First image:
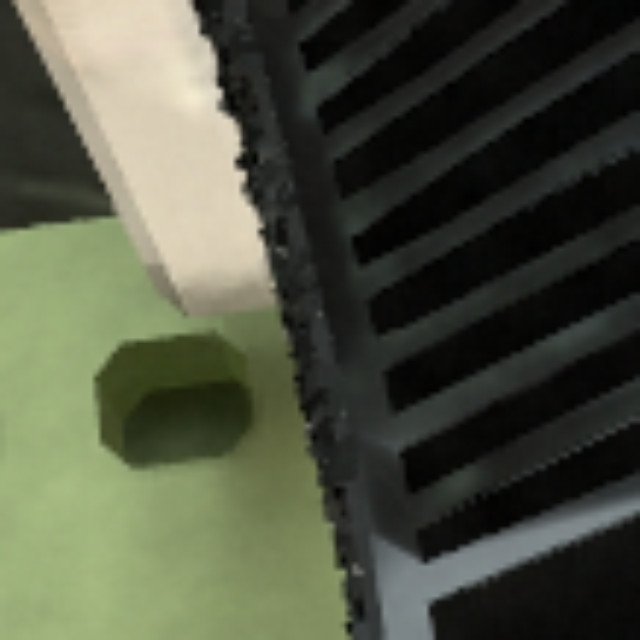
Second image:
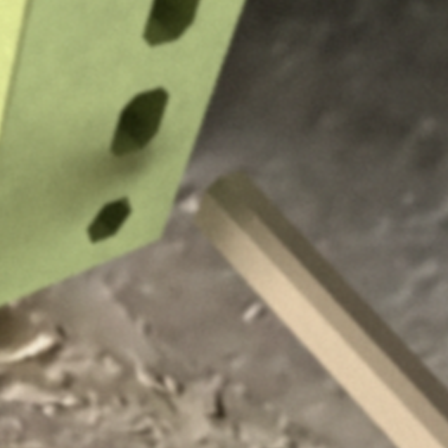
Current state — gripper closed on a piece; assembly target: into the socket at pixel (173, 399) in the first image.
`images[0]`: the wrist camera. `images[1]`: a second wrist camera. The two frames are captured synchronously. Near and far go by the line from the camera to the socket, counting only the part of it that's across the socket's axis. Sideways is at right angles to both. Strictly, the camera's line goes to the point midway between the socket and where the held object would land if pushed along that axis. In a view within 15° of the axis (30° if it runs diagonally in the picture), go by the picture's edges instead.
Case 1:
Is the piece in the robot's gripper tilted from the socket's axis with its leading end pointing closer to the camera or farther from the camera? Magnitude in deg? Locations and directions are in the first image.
5 deg farther
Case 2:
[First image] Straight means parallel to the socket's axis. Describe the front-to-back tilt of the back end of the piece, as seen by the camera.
Leaning toward the camera
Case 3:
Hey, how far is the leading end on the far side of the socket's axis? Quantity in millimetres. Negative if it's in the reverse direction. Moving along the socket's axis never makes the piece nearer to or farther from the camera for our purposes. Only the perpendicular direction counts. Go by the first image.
4.3
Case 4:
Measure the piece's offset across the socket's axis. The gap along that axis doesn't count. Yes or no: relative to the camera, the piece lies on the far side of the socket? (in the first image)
Yes
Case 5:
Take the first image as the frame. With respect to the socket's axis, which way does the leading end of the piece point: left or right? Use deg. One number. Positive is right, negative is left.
0
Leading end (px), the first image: [226, 253]
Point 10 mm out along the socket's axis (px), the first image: [155, 364]
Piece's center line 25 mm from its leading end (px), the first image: [194, 169]
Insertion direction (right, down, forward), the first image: [0.08, 0.35, 0.93]
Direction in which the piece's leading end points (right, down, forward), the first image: [0.05, 0.28, 0.96]
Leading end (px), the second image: [219, 199]
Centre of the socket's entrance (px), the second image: [139, 122]
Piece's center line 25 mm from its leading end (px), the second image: [327, 315]
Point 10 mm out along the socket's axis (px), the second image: [186, 165]
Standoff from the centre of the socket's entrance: 13.1 mm
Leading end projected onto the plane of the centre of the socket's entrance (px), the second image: [160, 144]
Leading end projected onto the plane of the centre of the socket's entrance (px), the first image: [246, 303]
